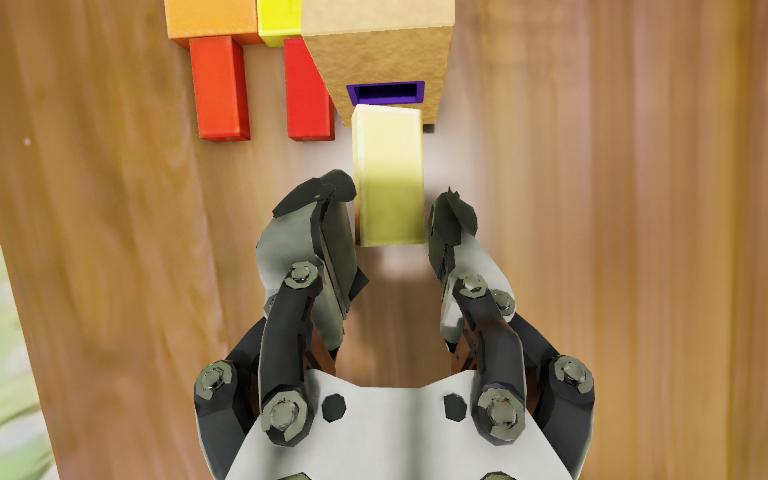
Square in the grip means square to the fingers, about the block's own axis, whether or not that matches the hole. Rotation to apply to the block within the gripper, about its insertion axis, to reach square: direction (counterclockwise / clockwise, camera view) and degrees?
counterclockwise, 18°

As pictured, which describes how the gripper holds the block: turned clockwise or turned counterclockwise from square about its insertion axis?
It's held turned clockwise from square.

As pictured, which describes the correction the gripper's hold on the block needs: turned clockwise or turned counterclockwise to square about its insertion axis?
It needs to be turned counterclockwise.

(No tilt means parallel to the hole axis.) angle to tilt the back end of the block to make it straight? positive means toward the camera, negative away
+6°

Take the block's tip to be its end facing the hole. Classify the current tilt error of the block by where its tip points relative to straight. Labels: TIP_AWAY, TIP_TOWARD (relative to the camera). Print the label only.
TIP_TOWARD

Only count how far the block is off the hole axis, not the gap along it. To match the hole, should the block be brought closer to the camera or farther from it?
Farther

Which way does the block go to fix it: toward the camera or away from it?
Away from the camera, 12.4 mm.

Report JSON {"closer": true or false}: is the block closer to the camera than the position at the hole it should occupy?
{"closer": true}

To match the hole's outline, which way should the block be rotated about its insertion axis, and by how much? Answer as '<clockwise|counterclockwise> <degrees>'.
counterclockwise 20

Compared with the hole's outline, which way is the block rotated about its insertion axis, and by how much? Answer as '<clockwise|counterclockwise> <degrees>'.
clockwise 20
